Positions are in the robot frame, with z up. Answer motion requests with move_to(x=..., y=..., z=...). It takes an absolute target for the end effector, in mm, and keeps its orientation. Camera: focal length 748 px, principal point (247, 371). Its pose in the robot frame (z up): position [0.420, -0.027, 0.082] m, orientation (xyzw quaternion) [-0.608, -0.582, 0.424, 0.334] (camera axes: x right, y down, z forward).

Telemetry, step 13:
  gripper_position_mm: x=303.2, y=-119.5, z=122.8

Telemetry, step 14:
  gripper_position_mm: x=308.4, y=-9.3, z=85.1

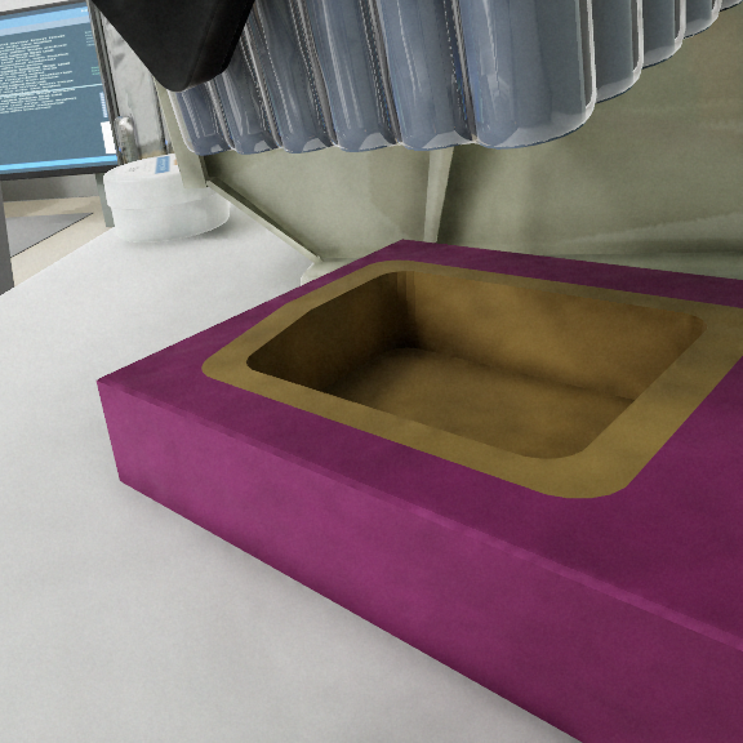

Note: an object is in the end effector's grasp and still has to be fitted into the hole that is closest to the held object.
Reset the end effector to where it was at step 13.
move_to(x=303.2, y=-119.5, z=122.8)
